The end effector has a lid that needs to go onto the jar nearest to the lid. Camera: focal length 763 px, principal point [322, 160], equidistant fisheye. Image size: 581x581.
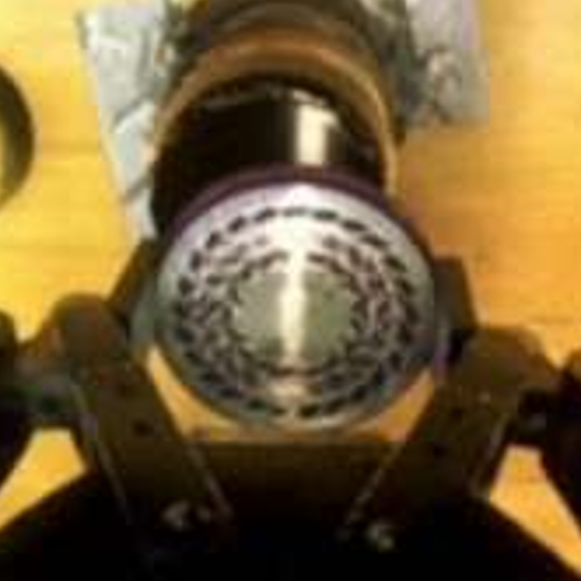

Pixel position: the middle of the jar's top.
[266, 212]

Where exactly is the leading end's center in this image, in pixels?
[295, 300]

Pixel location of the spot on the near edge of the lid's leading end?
[310, 163]

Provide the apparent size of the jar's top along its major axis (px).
237 px

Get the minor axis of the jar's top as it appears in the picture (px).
217 px

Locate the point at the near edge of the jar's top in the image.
[277, 95]

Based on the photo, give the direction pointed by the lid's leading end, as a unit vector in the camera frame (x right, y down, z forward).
[-0.01, -0.28, 0.96]

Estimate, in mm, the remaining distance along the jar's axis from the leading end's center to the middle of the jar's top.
21 mm

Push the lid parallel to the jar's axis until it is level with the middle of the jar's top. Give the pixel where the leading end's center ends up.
[297, 260]

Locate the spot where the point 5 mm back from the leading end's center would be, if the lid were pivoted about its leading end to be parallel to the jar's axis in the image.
[295, 311]

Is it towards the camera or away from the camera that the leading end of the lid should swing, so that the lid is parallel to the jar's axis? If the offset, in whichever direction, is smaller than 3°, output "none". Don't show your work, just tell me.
none

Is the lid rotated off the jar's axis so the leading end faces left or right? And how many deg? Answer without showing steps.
0°

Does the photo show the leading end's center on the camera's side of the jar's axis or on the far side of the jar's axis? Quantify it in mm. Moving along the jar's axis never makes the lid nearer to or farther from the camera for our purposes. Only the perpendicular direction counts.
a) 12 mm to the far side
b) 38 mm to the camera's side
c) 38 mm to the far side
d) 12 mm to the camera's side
a

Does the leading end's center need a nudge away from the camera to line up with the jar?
no

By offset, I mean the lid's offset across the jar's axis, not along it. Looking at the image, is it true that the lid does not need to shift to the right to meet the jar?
Yes

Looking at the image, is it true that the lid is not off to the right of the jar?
No
